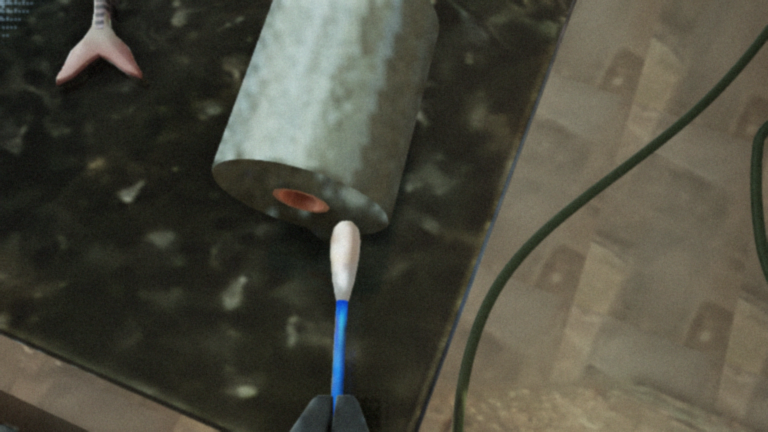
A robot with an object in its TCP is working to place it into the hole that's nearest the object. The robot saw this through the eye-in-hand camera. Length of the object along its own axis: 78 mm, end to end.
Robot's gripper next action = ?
Tilt the object's tail end 11 degrees to the left and 7 degrees further from the camera, pivoting on its leading end. Shift the object 10.2 mm to the left and 4.8 mm further from the camera. Then guide it straight in.
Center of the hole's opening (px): (300, 201)
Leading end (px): (346, 221)
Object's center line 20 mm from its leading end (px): (341, 319)
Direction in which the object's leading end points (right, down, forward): [0.02, -0.92, 0.40]
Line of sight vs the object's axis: 67 degrees
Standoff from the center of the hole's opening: 3.0 mm
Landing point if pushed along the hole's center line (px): (350, 208)
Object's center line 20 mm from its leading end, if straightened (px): (319, 318)
